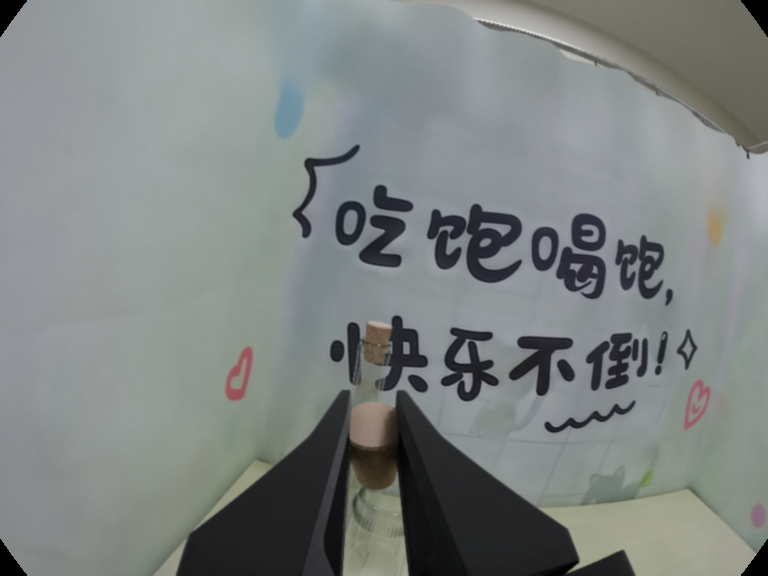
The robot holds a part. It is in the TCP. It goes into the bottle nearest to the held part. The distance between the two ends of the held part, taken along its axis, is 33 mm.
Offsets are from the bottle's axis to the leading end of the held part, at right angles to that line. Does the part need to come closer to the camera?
Yes.
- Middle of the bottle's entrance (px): (392,491)
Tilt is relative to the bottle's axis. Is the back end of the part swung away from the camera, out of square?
No
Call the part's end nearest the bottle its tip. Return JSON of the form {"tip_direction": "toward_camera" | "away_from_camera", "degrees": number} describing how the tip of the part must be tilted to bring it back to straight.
{"tip_direction": "toward_camera", "degrees": 21}
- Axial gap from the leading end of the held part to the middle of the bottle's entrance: 6 mm
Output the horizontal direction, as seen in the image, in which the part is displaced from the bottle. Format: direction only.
left
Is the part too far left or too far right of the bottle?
left
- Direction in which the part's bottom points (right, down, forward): [0.01, 0.91, 0.41]
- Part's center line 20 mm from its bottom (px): (374,446)
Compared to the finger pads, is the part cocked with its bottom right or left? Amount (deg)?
3° right
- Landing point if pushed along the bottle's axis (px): (373,485)
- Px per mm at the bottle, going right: 2.4
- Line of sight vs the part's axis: 32°
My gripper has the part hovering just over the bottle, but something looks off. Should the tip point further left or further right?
Further left.
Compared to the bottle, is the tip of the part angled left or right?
Right.
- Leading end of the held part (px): (376,474)
